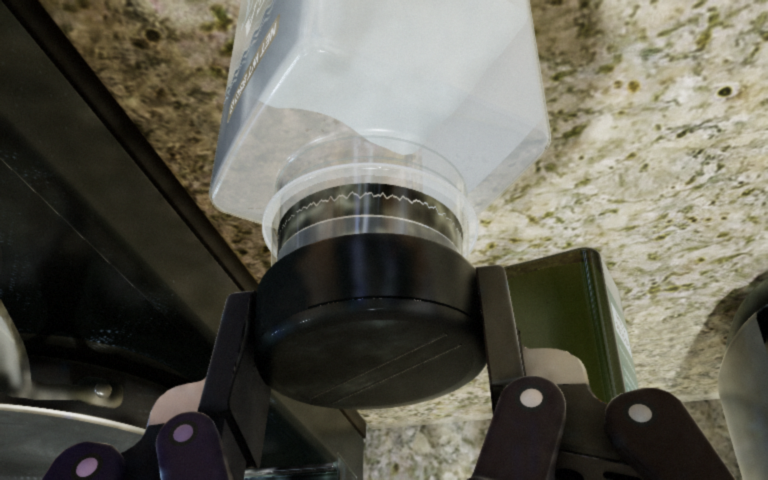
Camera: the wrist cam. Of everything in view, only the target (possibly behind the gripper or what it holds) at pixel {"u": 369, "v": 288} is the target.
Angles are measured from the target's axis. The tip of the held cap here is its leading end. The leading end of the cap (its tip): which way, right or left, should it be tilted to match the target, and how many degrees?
Right, 3°
